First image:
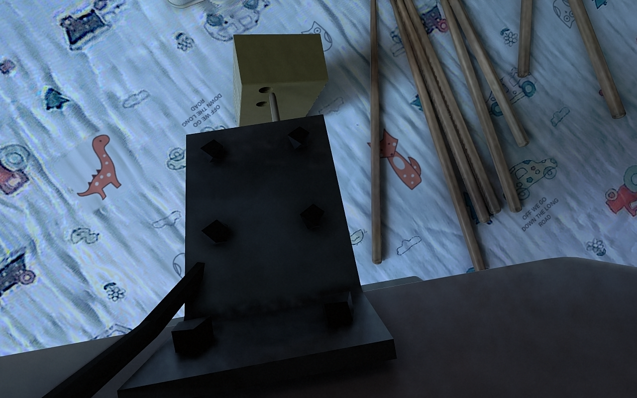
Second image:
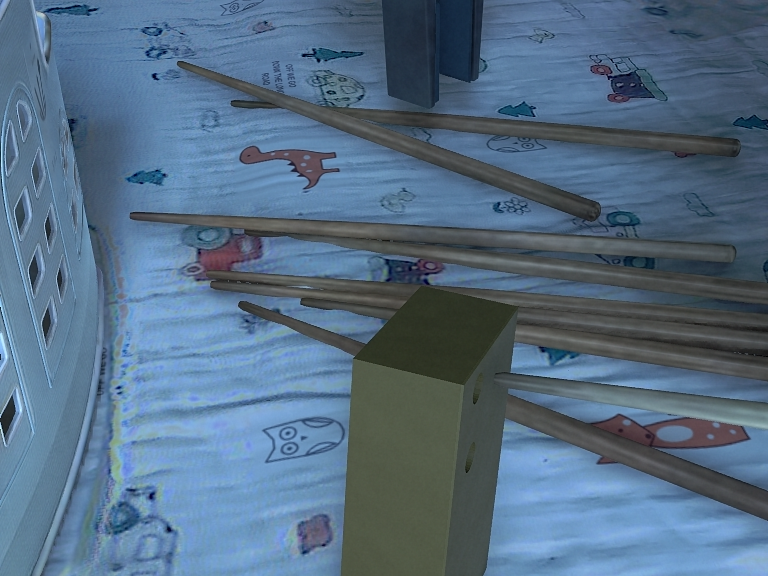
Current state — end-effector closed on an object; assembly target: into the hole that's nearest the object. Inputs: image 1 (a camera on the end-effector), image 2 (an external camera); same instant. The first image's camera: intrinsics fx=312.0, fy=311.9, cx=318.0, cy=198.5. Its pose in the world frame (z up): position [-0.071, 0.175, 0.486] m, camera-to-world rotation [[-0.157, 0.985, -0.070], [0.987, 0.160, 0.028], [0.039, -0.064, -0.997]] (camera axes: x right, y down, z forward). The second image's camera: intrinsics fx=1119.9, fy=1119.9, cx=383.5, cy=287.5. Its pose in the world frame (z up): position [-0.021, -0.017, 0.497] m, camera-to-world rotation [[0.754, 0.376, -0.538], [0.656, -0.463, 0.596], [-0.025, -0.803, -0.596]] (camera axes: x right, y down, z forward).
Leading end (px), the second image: (495, 378)
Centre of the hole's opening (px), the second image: (477, 388)

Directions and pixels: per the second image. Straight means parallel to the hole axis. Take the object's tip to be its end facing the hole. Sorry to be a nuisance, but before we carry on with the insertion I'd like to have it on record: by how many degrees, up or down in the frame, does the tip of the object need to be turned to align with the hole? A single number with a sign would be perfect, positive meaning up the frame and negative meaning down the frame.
+5°

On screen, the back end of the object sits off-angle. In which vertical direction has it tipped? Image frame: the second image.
Up
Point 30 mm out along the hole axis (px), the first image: (275, 144)
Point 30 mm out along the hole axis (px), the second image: (605, 419)
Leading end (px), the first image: (272, 93)

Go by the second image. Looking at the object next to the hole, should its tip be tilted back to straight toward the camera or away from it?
Its tip should be tilted back toward the camera.

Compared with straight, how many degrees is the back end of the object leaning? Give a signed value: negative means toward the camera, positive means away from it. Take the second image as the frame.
-5°
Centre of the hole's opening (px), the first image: (265, 90)

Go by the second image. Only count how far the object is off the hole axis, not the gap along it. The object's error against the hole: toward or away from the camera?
Away

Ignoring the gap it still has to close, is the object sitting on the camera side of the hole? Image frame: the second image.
No
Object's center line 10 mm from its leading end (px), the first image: (274, 111)
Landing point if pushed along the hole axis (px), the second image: (481, 375)
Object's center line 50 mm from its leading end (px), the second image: (715, 409)
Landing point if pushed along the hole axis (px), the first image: (271, 88)

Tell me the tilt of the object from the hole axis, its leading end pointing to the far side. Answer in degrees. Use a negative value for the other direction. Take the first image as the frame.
+7

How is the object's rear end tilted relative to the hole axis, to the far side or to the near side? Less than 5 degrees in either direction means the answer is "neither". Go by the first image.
Near side
